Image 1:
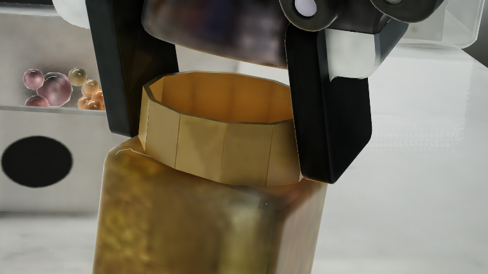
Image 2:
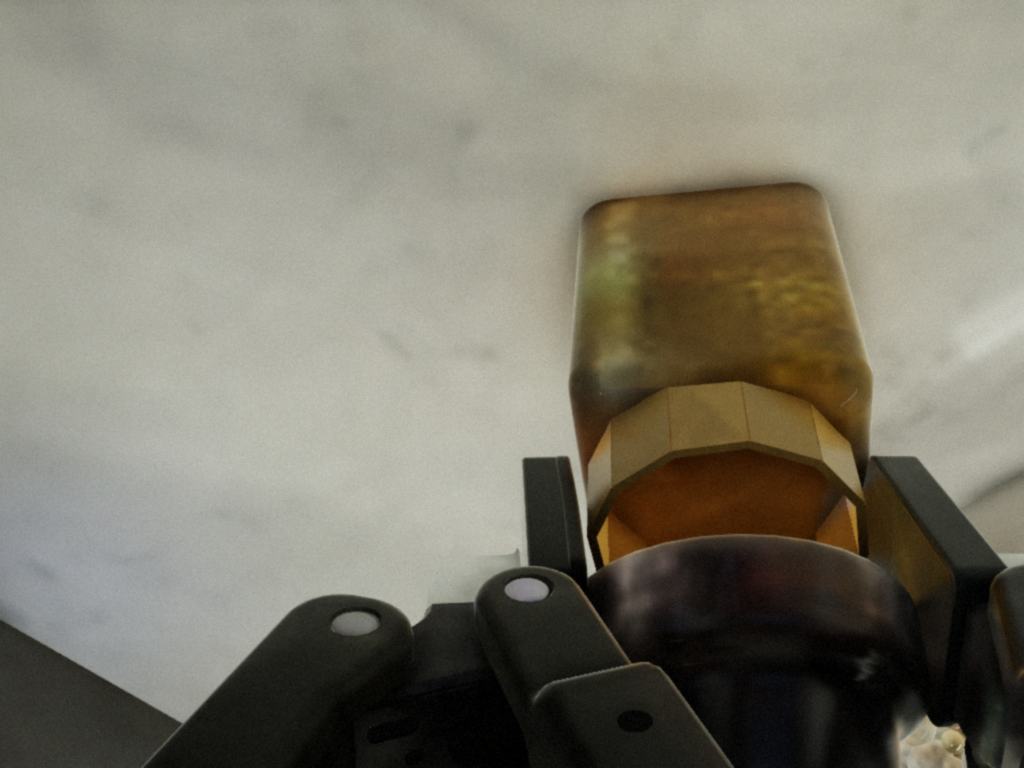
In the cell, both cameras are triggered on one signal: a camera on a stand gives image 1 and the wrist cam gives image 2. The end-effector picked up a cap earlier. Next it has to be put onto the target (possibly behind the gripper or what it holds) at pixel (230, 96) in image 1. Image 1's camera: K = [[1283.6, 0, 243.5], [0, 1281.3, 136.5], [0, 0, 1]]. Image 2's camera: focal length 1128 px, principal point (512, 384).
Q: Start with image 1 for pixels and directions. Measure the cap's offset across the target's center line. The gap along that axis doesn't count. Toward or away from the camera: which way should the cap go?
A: Toward the camera

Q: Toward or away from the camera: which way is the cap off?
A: Away from the camera

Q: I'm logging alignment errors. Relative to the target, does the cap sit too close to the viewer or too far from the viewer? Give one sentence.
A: It sits too far from the viewer.

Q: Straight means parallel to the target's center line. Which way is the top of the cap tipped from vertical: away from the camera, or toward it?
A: away

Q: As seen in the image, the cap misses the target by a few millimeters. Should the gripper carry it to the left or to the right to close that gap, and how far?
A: To the left, 1.2 mm

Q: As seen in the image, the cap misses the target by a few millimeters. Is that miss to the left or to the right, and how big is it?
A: To the right, 1.2 mm

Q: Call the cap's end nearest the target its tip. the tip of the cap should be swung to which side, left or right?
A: right

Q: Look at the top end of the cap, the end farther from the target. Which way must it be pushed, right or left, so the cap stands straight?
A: Left
